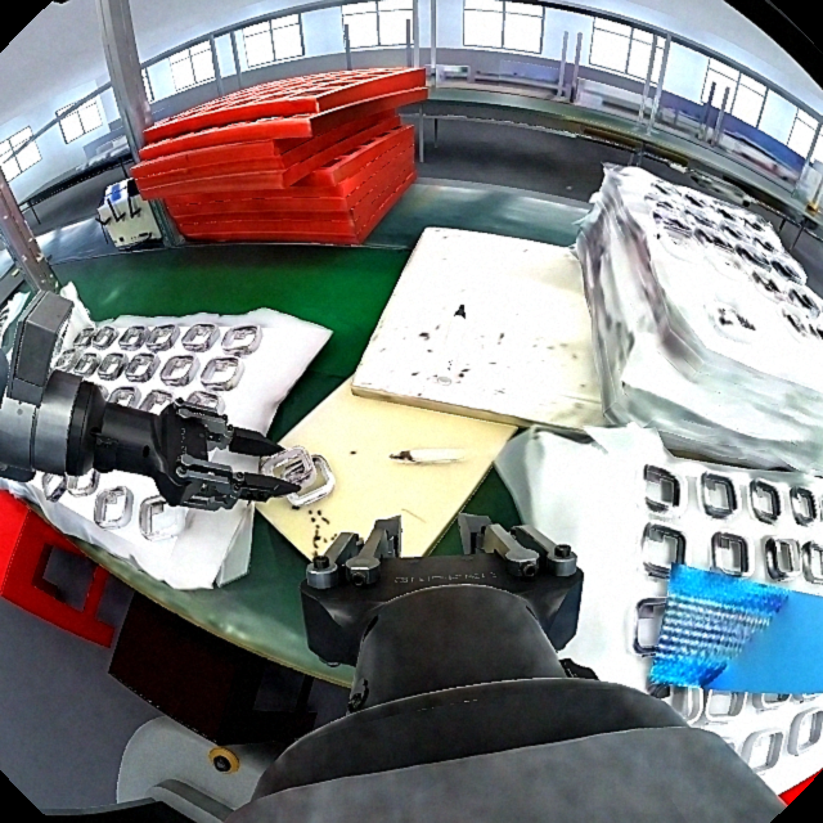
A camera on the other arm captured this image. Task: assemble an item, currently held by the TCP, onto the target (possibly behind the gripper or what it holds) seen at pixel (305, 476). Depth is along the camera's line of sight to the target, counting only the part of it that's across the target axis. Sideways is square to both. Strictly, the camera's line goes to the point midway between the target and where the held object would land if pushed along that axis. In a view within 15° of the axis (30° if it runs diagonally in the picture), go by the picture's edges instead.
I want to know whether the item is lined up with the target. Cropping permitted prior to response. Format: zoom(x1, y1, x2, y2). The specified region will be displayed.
zoom(210, 410, 360, 560)
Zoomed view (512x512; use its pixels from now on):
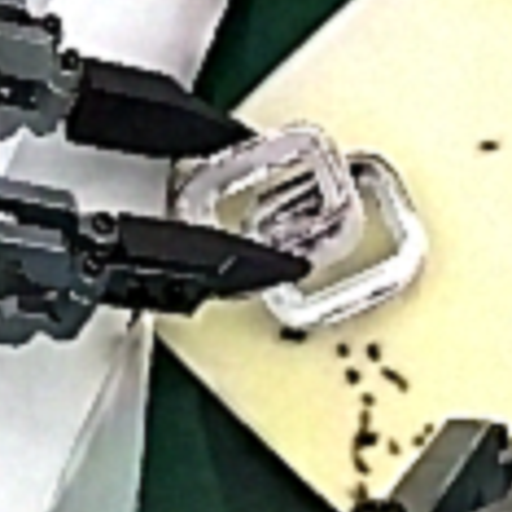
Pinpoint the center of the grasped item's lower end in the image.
(273, 220)
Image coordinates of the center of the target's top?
(327, 228)
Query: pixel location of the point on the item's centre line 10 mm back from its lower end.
(261, 200)
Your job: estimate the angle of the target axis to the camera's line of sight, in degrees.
30.3°
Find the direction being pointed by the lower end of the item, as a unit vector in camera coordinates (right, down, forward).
[0.09, 0.66, 0.75]
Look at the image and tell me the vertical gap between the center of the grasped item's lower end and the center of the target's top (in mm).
10.0 mm
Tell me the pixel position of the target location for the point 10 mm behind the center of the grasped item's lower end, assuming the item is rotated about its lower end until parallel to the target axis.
(263, 203)
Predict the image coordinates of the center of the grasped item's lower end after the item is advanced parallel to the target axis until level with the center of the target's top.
(284, 235)
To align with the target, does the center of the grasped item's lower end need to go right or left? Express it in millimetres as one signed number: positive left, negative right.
-11.8
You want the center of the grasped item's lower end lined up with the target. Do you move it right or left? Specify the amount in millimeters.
right, 11.8 mm
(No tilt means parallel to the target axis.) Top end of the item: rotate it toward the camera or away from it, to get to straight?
Toward
